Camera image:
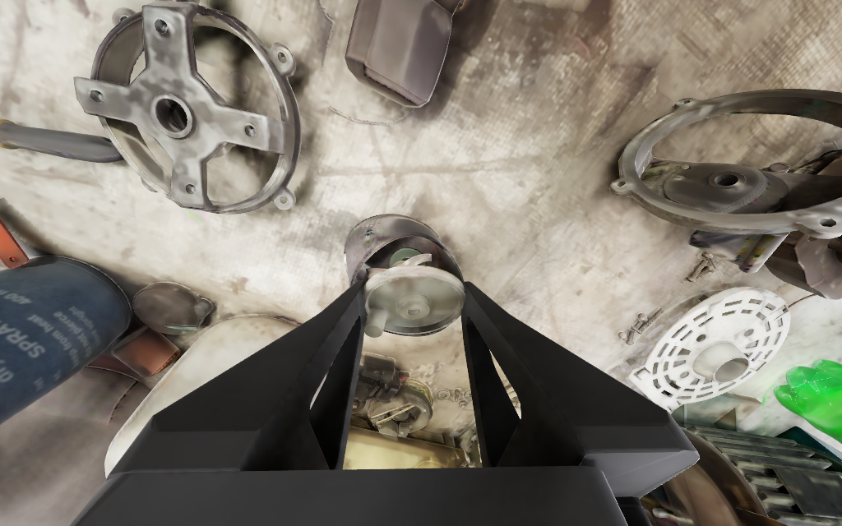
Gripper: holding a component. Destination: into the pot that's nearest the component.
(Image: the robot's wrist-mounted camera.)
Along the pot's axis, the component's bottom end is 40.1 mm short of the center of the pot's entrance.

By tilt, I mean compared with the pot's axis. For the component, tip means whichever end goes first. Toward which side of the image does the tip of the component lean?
Right
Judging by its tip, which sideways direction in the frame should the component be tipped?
Left
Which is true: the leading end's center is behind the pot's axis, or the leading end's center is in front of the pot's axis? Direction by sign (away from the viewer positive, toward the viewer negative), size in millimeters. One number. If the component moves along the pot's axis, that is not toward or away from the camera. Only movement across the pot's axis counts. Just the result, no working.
-24
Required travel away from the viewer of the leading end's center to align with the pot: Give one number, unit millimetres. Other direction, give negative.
24
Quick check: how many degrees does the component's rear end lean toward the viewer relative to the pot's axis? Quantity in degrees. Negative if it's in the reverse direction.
-18
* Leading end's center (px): x=413, y=297
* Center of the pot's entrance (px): x=410, y=291
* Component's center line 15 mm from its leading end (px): x=414, y=327
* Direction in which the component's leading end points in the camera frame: [-0.04, -0.72, 0.69]
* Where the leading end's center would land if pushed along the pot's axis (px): x=410, y=256
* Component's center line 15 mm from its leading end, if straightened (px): x=415, y=319
